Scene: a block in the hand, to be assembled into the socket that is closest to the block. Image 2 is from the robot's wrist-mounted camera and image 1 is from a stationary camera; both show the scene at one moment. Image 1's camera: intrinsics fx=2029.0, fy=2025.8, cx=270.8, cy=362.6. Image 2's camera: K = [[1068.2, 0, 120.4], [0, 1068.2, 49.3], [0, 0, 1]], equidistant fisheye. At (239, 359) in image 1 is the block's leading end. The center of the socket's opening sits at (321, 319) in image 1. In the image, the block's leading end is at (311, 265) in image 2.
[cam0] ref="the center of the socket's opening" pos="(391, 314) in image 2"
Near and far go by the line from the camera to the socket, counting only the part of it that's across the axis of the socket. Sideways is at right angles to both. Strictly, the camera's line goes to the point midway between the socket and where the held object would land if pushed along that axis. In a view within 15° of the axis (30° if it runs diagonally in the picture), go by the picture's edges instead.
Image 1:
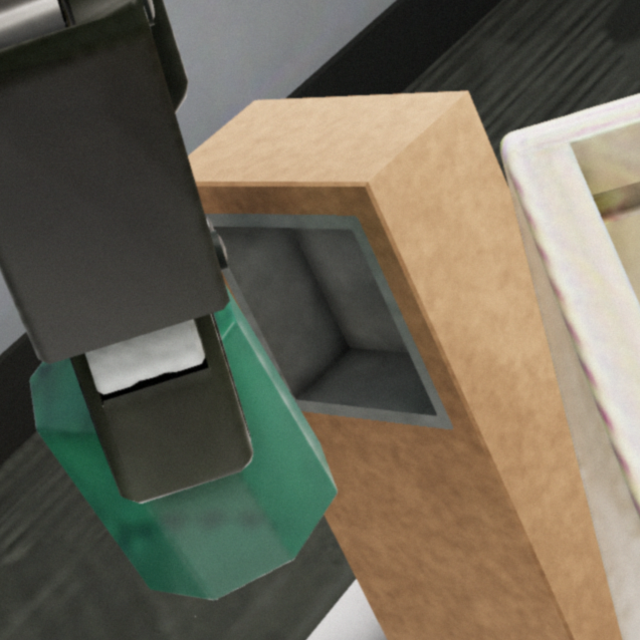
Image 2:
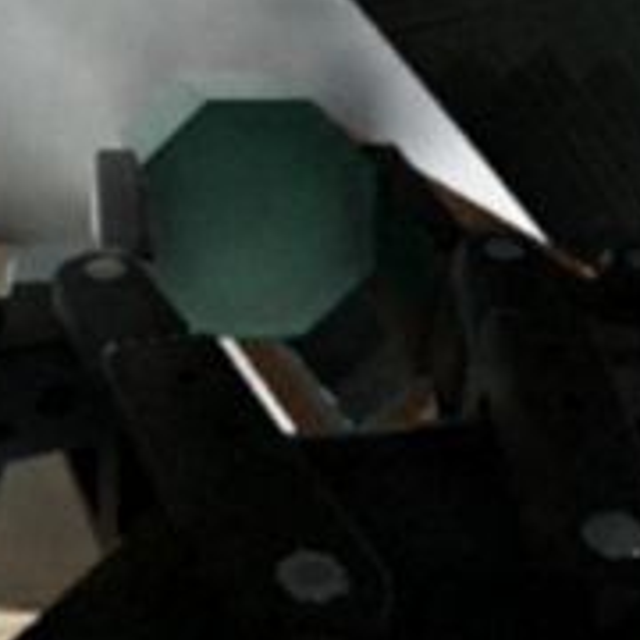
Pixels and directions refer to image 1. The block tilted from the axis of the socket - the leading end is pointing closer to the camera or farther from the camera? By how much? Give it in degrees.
1 degree farther
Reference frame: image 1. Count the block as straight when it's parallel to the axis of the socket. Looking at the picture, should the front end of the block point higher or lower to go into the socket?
lower
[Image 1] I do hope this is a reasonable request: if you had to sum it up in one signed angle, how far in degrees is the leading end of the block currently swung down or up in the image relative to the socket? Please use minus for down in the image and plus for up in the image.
+9°
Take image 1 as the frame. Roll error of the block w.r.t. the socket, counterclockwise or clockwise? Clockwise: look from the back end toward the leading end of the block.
clockwise
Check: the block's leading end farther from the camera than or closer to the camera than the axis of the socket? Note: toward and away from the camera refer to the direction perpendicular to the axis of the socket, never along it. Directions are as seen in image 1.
closer
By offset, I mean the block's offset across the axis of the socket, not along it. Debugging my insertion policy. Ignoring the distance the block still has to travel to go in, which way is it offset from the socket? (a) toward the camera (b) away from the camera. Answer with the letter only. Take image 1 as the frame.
a
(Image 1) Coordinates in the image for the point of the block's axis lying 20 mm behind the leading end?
(178, 440)
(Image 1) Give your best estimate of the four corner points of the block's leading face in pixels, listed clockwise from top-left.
(148, 272), (226, 274), (328, 443), (251, 436)
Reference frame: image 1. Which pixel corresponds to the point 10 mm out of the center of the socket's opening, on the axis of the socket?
(288, 351)
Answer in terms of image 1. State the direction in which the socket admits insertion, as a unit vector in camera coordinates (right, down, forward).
[0.62, -0.59, 0.51]
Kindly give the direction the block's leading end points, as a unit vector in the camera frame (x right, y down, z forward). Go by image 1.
[0.51, -0.69, 0.52]
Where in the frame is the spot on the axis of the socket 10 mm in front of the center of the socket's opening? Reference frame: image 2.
(364, 279)
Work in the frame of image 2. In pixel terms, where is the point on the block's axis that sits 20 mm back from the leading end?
(233, 186)
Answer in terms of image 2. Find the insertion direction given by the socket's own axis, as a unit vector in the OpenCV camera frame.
[0.61, 0.76, 0.23]
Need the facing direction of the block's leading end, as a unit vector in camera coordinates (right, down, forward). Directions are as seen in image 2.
[0.69, 0.71, 0.11]
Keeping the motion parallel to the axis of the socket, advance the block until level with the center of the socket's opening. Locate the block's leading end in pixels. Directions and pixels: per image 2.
(385, 358)
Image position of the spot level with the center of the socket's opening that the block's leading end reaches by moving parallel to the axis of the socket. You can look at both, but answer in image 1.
(326, 278)
